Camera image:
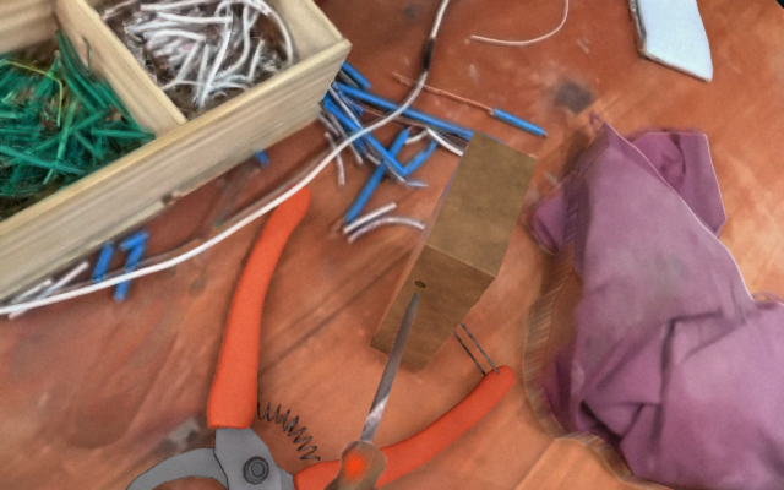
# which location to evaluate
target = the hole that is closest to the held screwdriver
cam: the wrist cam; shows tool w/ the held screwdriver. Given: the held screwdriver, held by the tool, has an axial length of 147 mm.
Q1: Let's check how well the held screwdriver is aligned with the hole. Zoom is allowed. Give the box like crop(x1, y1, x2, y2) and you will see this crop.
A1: crop(360, 250, 490, 380)
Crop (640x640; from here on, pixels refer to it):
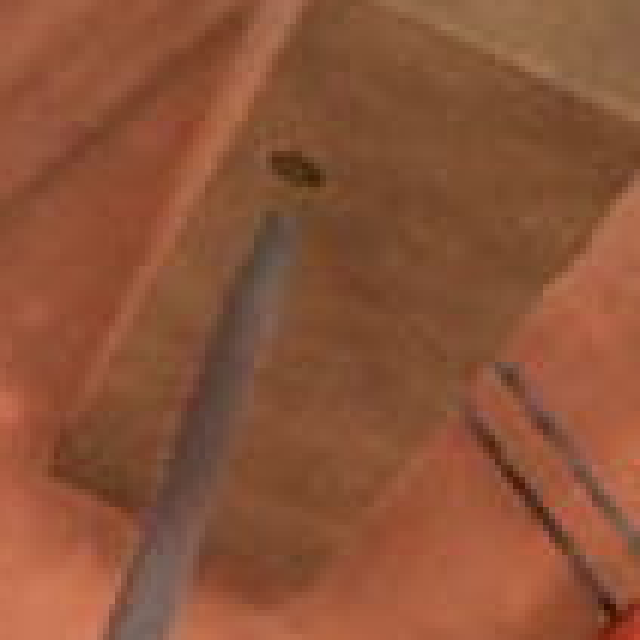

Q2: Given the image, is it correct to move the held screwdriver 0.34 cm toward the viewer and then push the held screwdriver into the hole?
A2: No. That move goes the wrong way. Tilt the held screwdriver's back end 3° to the left and 9° away from the viewer, pivoting on its leading end. Shift the held screwdriver 0.34 cm away from the viewer. Then slide it straight in.
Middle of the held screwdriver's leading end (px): (279, 220)
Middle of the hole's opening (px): (295, 170)
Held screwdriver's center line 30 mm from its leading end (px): (174, 530)
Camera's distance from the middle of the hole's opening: 26.8 cm
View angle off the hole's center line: 59°
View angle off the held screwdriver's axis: 51°
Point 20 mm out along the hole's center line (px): (208, 377)

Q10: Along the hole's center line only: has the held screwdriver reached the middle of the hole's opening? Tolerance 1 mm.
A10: No
